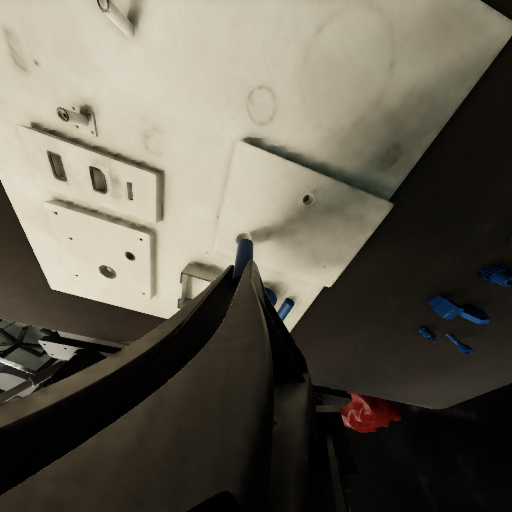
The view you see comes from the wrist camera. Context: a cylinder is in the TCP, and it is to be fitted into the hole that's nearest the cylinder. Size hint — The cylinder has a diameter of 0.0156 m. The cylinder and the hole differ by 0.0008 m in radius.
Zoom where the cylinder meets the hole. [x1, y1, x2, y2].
[190, 190, 290, 290]
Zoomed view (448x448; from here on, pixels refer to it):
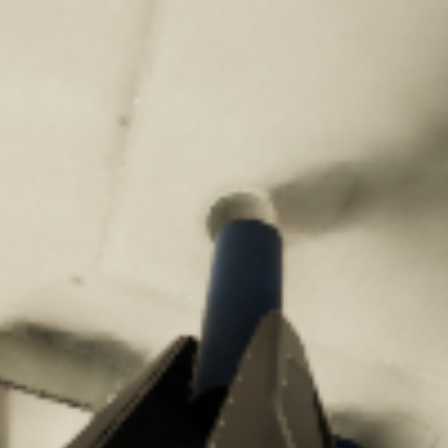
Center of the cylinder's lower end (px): (249, 246)
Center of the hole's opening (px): (242, 226)
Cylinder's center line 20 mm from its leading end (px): (244, 305)
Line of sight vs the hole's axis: 24 deg
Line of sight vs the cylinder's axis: 36 deg
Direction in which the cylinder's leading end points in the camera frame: [0.00, -0.64, 0.77]
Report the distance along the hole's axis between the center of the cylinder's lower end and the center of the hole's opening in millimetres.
Hard to tell at this size: probably 3 to 20 mm. A closer look would help.
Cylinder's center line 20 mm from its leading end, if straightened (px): (237, 289)
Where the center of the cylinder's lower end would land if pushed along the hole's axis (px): (255, 222)
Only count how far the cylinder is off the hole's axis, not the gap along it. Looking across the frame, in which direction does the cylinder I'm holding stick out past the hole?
To the right.
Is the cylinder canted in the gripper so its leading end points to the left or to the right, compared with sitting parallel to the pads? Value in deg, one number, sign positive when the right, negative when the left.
-1
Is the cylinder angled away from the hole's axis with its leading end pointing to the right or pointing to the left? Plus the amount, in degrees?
Left, 6 deg
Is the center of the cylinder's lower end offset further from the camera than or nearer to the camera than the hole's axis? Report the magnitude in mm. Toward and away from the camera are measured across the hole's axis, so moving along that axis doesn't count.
Nearer, 2.1 mm
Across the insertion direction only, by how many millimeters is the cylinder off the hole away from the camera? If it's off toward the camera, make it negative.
-2.1 mm
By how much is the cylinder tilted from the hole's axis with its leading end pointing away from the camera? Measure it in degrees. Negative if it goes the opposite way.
-9
